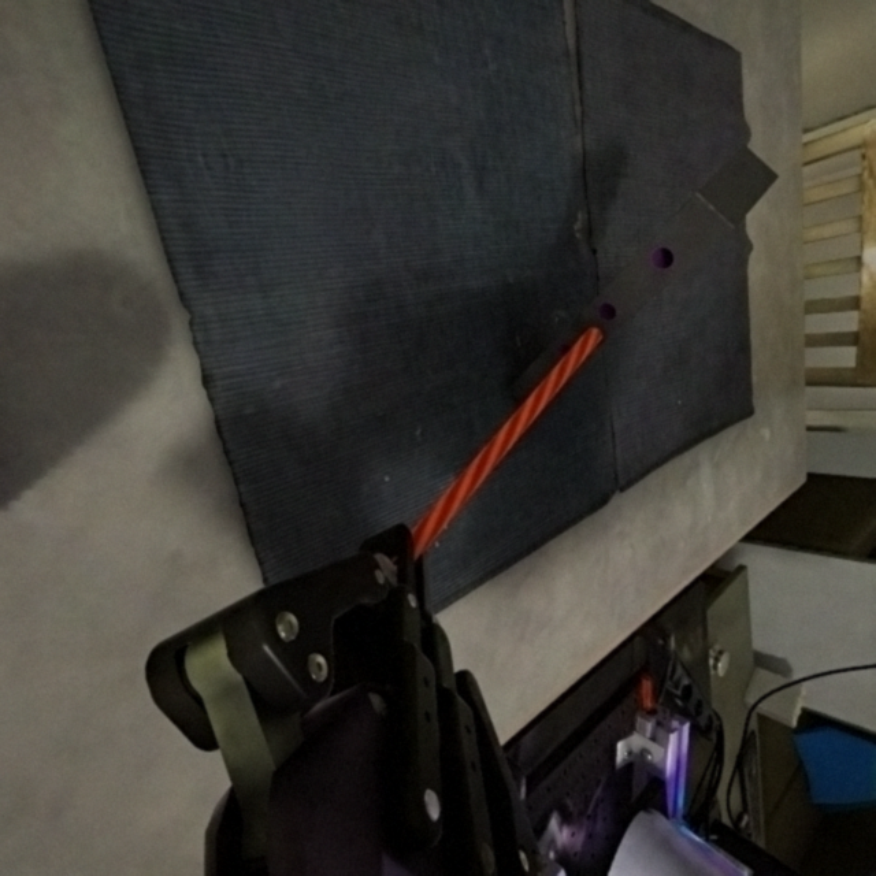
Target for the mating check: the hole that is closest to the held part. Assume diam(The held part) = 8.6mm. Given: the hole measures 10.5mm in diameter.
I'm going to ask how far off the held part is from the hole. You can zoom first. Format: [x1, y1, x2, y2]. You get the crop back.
[530, 260, 670, 400]
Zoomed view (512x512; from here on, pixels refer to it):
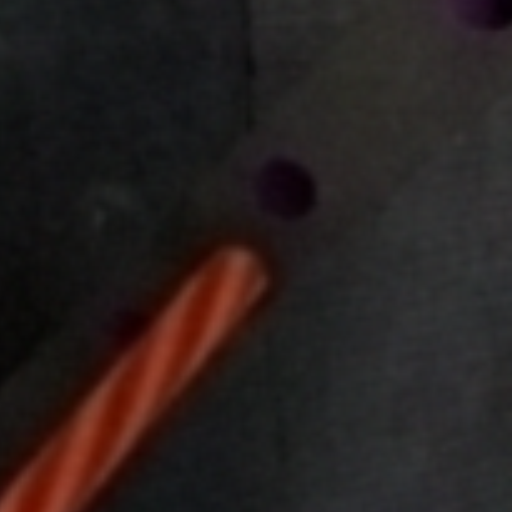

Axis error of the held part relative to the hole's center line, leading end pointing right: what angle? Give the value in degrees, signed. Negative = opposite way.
-2

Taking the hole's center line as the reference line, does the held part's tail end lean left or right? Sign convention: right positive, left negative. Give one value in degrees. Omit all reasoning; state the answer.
2

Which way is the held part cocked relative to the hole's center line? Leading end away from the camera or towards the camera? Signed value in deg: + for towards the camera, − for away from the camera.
-3

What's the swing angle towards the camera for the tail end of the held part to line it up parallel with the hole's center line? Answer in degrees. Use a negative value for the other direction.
-3

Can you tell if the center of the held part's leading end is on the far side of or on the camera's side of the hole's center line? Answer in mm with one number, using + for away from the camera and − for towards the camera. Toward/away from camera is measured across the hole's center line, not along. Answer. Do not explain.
3.3

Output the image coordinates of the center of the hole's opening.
x=283, y=188

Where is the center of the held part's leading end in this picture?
x=238, y=271

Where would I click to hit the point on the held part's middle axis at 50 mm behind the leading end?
x=71, y=466

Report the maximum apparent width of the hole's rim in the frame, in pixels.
70 px

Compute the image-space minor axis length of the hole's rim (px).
57 px

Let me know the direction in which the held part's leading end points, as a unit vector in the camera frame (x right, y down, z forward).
[0.61, -0.63, 0.48]

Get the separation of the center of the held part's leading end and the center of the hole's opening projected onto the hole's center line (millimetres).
15.5 mm

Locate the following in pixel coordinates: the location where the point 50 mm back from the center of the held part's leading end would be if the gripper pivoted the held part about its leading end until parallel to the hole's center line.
x=55, y=467

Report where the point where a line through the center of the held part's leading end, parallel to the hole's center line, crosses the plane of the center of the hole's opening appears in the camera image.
x=289, y=217
